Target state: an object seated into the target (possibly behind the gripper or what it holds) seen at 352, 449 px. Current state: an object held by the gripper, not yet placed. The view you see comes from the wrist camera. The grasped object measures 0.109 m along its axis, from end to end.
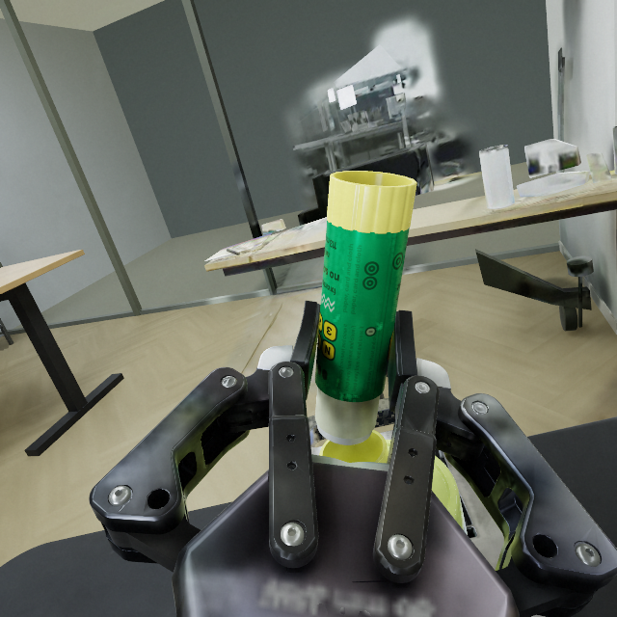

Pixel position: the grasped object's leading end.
(344, 427)

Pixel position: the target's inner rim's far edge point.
(347, 431)

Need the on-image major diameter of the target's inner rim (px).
61 px

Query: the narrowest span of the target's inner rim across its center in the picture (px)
40 px

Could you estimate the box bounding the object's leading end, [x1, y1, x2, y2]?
[317, 409, 372, 446]

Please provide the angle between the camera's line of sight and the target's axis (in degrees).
51 degrees

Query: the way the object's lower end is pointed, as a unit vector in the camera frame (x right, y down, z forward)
[-0.06, 0.90, 0.43]

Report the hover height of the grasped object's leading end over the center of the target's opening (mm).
10 mm

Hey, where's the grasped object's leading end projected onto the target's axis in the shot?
(347, 431)

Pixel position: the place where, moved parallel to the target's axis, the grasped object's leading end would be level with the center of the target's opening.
(349, 444)

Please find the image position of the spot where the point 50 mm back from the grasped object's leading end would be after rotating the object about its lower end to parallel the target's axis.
(316, 328)

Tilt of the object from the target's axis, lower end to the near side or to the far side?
Far side

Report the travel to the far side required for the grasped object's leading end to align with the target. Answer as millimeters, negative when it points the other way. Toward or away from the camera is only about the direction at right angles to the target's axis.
-4

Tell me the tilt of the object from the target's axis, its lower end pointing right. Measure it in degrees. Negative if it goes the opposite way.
-18

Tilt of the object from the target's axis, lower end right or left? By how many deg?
Left, 18 degrees

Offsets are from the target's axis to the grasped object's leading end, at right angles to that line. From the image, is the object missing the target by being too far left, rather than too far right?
Yes

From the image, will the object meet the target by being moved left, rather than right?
No

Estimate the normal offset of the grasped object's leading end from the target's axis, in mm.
4 mm
